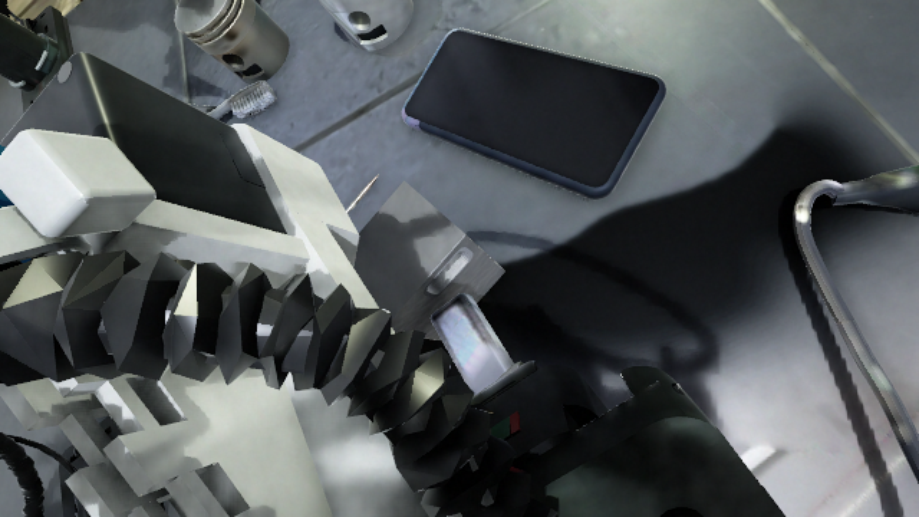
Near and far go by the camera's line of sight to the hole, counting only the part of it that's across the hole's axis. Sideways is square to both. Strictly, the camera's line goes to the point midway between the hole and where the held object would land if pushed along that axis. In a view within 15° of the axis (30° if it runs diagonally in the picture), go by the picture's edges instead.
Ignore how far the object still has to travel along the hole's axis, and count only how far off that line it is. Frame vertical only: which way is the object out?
Toward the bottom
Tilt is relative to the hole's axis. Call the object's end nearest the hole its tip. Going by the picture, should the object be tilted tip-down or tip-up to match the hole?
tip-down
